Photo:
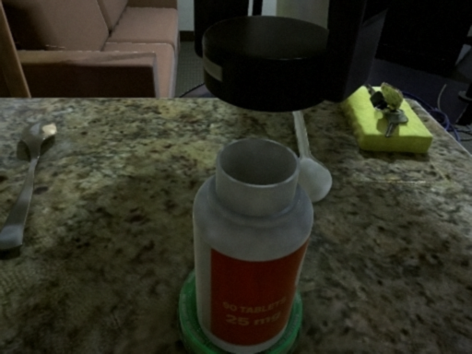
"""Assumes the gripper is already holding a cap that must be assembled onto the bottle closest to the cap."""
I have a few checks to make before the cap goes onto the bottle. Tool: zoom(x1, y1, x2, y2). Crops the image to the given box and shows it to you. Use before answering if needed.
zoom(130, 0, 370, 240)
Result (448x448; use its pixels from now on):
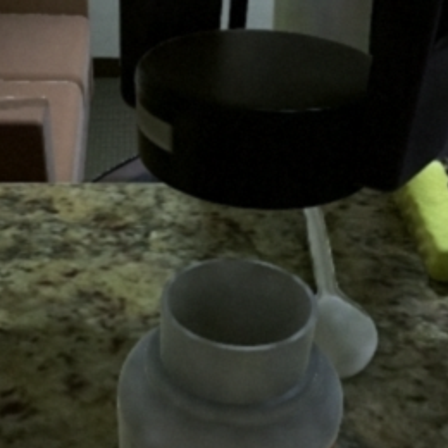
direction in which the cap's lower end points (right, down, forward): [-0.03, 0.77, 0.64]

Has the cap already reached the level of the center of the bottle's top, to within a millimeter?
no
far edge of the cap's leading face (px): (262, 107)
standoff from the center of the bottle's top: 32.9 mm
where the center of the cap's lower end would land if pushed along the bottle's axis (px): (240, 309)

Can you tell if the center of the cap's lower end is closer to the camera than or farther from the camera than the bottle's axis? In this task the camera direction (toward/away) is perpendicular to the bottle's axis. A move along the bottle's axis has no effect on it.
closer
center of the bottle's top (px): (239, 299)
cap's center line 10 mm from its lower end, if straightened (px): (263, 92)
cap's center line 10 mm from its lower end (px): (263, 92)
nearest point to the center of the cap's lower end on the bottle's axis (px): (255, 144)

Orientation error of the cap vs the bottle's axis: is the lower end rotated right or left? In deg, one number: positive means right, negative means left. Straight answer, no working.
1

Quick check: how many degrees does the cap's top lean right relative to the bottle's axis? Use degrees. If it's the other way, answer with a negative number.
-1
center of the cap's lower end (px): (257, 152)
